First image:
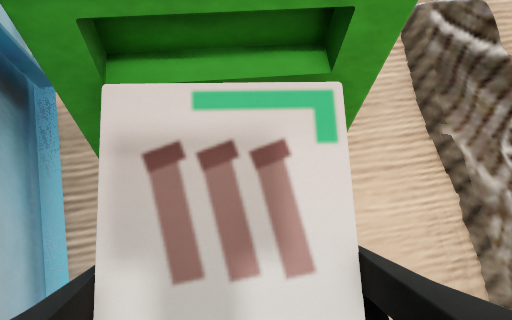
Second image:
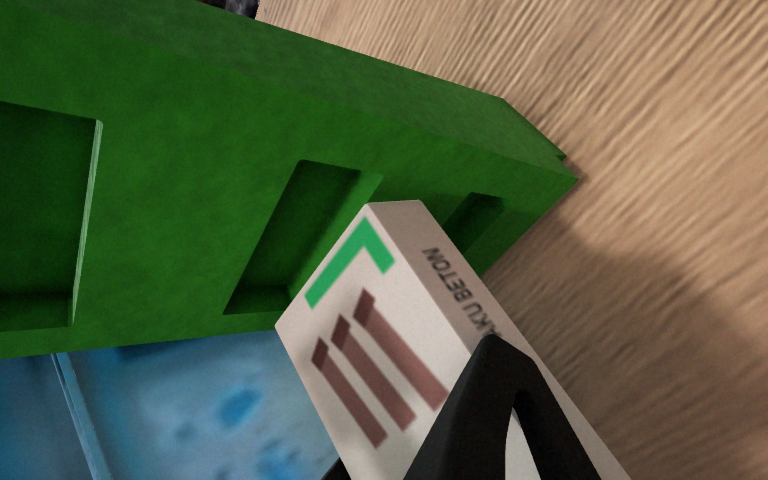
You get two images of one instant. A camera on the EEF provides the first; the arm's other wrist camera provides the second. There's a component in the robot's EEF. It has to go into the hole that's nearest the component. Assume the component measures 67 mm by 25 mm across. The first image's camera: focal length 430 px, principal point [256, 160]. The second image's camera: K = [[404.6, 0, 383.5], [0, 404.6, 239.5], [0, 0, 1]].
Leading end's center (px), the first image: [224, 98]
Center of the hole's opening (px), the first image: [220, 49]
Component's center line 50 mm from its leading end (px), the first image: [229, 266]
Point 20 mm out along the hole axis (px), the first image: [227, 110]
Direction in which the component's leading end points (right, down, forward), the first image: [-0.05, -0.97, 0.23]
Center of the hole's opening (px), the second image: [297, 250]
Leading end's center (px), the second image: [341, 266]
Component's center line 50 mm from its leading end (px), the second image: [423, 400]
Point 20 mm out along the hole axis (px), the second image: [316, 300]
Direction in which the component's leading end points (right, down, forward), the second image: [-0.52, -0.77, 0.36]
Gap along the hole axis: 7 mm
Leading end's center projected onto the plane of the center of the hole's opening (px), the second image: [334, 250]
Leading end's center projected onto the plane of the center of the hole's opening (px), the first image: [222, 79]
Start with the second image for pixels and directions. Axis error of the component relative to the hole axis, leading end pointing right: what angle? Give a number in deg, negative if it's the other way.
-6.9
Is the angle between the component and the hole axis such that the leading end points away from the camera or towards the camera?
Towards
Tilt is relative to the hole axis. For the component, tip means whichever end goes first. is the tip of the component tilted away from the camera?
no
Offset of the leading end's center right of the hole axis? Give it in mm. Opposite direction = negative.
11
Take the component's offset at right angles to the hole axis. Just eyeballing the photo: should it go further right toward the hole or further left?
It should go further left.
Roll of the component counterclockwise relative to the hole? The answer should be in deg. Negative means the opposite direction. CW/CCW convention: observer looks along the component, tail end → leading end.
-0.1
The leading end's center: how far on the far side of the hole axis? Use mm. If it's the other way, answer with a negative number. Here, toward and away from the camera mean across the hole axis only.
9
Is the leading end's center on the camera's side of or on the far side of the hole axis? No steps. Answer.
Far side
